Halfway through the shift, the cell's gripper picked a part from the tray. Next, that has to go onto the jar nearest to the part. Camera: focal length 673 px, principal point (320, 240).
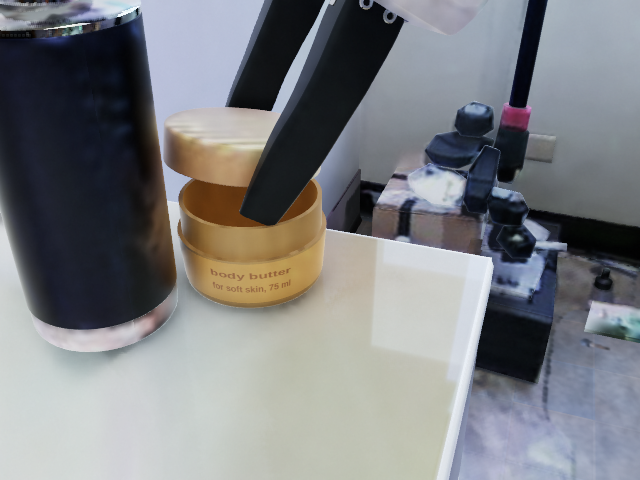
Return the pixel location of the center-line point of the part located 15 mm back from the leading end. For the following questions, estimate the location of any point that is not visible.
(244, 130)

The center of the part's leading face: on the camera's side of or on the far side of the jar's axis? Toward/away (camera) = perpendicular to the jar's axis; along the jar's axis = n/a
far side

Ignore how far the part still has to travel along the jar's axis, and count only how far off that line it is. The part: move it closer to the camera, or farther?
Closer

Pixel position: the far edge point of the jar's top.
(248, 162)

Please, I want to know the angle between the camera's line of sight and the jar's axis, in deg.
63 deg

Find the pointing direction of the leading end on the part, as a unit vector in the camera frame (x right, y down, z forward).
[-0.11, 0.92, 0.39]

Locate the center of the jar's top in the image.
(250, 193)

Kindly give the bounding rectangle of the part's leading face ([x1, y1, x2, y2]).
[163, 140, 320, 188]

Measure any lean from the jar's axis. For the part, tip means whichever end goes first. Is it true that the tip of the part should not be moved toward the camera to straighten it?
Yes

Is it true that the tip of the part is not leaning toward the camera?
No

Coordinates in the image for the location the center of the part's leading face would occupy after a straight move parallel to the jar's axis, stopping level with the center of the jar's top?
(244, 182)

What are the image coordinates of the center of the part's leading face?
(242, 162)

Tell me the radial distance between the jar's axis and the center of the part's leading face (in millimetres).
12 mm
